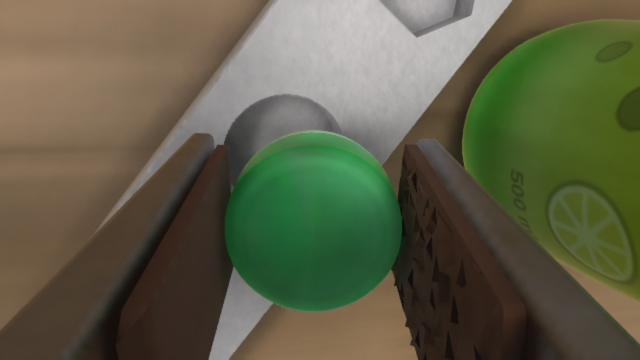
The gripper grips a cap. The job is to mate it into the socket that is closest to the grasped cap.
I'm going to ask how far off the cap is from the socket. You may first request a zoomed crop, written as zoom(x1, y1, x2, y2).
zoom(170, 20, 450, 300)
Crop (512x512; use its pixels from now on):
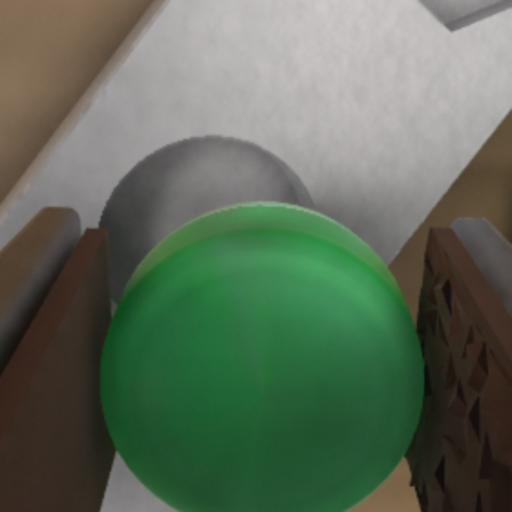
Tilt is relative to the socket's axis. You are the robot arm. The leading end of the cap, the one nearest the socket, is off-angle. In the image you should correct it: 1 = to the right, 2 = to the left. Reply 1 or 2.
2
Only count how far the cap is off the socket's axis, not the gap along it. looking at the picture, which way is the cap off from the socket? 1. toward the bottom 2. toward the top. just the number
1
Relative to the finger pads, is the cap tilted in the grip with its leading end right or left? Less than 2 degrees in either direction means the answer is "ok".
ok
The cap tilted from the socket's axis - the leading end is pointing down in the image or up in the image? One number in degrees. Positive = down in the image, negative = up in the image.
0
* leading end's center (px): (262, 338)
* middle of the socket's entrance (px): (211, 251)
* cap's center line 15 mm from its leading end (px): (262, 394)
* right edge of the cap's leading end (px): (402, 338)
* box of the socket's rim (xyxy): [95, 136, 321, 359]
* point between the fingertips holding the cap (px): (262, 342)
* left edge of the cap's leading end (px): (122, 338)
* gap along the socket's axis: 29.0 mm
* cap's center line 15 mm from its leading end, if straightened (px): (302, 391)
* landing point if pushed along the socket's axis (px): (212, 270)
